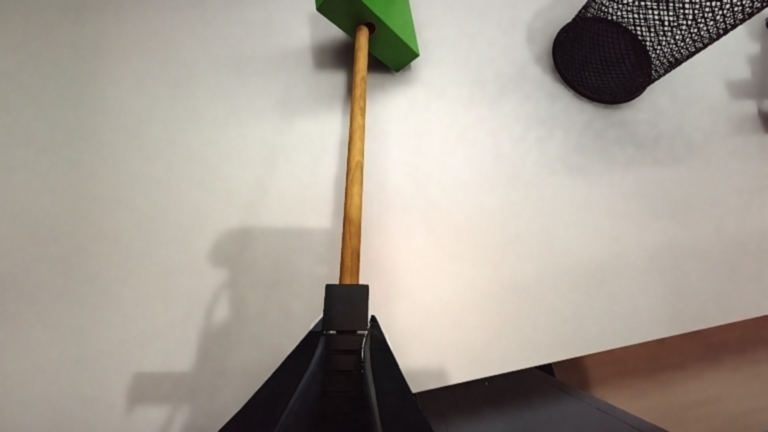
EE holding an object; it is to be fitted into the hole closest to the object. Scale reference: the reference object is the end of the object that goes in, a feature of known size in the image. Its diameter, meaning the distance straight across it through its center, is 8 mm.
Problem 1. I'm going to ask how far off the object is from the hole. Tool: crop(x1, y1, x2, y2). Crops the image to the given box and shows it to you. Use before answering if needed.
crop(310, 0, 410, 100)
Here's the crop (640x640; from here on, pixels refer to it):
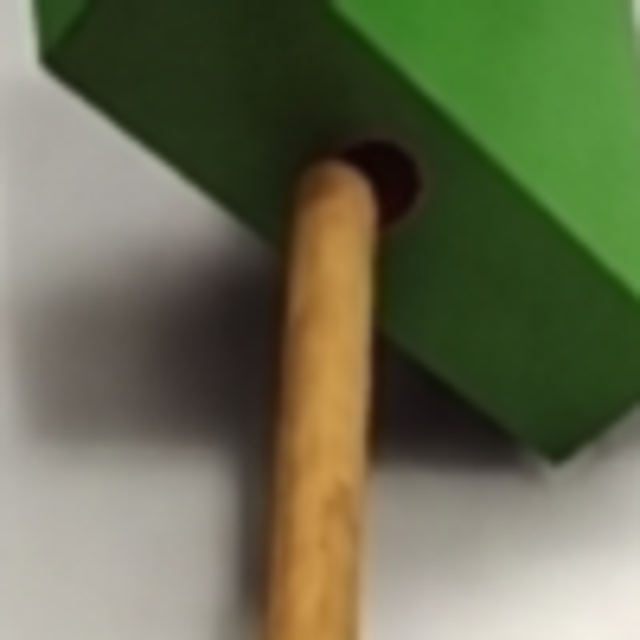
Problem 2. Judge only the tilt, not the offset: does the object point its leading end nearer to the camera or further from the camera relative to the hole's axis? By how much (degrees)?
10.8 degrees further
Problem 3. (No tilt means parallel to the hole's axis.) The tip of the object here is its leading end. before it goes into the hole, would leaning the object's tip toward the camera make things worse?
no
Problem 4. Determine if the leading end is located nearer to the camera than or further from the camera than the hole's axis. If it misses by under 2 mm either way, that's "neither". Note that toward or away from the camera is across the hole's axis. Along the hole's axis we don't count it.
neither
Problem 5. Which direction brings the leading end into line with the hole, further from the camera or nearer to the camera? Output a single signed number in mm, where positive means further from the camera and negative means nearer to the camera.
1.0
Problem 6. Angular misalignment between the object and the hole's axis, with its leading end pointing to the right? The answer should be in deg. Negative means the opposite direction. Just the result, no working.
7.4
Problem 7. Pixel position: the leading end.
x=334, y=196
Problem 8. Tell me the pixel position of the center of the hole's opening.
x=372, y=186
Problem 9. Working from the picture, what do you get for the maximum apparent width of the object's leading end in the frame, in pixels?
87
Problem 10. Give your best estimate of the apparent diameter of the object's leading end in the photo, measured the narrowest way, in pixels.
79
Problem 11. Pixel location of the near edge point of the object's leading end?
x=328, y=153
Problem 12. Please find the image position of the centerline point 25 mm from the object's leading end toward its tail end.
x=325, y=375
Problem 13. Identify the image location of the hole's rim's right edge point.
x=420, y=178
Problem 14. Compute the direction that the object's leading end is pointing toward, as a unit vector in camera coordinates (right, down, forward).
[0.00, -0.93, 0.37]
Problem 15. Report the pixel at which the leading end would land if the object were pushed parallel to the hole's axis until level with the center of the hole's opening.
x=333, y=184
